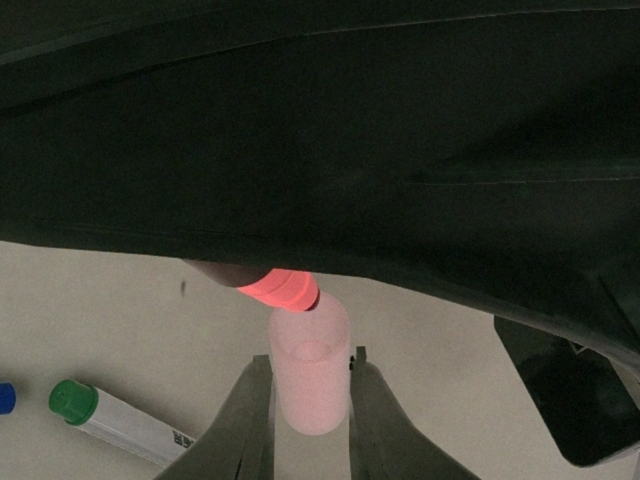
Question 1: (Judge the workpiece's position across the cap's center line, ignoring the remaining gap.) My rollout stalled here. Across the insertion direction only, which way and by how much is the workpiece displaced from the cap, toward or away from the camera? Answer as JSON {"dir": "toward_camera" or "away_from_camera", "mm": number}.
{"dir": "away_from_camera", "mm": 2.1}

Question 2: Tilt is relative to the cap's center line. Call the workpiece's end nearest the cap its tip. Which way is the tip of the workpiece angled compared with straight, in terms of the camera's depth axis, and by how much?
Away from the camera, 6°

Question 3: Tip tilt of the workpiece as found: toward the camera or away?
As found, the tip is tilted 6° away from the camera.

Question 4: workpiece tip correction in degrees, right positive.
-17

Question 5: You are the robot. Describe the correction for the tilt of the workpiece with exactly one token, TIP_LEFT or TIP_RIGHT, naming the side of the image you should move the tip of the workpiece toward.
TIP_LEFT

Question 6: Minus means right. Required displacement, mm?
0.8 mm
